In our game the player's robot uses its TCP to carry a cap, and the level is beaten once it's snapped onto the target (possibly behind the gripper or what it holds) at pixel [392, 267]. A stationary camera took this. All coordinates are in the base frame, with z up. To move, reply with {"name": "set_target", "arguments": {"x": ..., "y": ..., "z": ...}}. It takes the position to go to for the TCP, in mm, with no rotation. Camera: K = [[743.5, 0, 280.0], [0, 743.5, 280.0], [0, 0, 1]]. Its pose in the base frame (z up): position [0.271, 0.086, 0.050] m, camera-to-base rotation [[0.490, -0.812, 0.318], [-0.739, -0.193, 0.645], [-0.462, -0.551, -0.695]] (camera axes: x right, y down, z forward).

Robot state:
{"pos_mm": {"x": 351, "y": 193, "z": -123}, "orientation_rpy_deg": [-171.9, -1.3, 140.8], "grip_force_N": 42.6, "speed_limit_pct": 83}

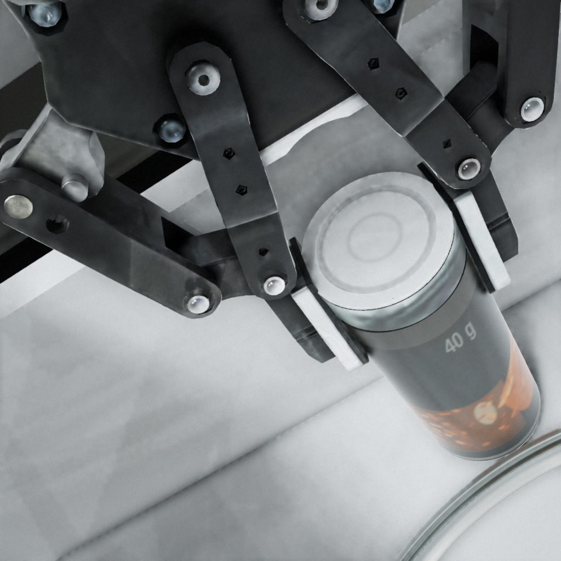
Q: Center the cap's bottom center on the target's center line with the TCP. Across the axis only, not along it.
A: {"name": "set_target", "arguments": {"x": 351, "y": 193, "z": -123}}
